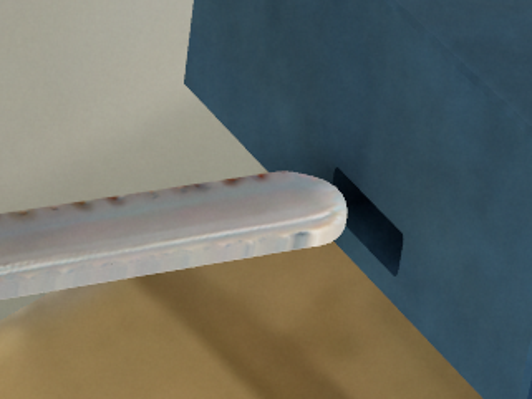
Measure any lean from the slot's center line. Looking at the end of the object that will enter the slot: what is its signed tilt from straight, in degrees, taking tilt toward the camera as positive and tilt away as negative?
6°
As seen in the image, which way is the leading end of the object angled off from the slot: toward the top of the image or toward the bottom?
bottom
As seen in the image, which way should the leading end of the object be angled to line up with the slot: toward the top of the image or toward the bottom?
top
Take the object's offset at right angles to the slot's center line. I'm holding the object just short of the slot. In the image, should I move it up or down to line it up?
down
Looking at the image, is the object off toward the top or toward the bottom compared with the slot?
It's off toward the top of the image.
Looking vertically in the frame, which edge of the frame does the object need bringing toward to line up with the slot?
The bottom edge
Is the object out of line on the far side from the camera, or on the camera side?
On the far side from the camera, 2.9 mm.
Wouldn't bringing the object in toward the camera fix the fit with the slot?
Yes
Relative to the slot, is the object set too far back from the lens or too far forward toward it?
Too far back from the lens, 2.9 mm.
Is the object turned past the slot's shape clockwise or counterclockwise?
clockwise
